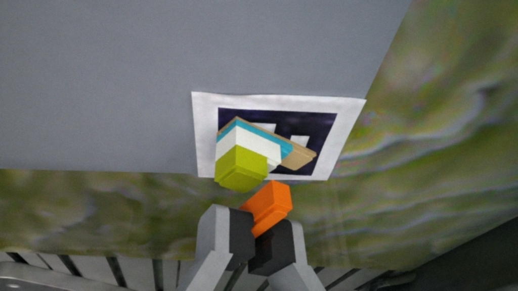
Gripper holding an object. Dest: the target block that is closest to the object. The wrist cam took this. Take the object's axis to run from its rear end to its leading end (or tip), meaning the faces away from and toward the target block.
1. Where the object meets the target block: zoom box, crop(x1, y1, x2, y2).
crop(190, 150, 310, 270)
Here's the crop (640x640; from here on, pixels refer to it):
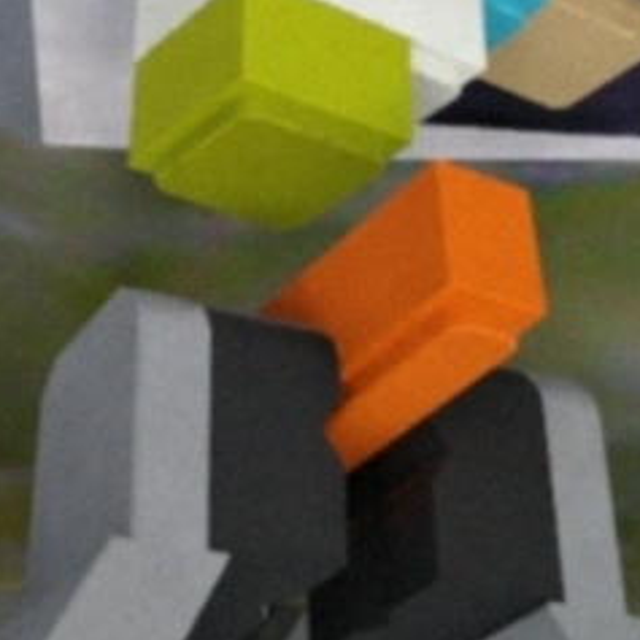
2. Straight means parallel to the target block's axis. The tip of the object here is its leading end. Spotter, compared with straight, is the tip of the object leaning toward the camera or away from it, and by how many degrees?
Away from the camera, 5°
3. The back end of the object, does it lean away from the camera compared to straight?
No
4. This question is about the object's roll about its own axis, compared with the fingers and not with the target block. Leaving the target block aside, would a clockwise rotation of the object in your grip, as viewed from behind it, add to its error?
Yes
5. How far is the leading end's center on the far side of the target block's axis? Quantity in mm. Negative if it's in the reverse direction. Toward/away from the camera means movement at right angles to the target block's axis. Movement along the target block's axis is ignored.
-2
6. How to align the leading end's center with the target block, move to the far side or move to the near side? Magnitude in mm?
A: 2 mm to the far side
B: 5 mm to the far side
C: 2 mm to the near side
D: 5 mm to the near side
A
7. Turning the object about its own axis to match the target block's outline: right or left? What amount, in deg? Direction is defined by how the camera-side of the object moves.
right, 3°
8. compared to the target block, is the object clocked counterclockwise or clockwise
counterclockwise
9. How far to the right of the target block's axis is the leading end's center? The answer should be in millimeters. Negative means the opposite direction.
6
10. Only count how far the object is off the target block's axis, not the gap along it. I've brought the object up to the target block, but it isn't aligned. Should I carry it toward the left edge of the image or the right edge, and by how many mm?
The left edge, 6 mm
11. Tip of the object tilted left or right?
Left
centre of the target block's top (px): [269, 176]
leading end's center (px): [348, 285]
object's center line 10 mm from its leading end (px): [357, 412]
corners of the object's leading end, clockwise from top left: [187, 371], [435, 156], [528, 189], [274, 393]
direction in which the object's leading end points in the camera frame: [-0.07, -0.75, 0.65]
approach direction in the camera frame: [-0.02, -0.81, 0.59]
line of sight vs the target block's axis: 60°
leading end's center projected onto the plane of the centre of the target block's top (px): [346, 164]
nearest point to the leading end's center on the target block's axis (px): [268, 297]
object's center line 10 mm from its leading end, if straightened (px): [350, 418]
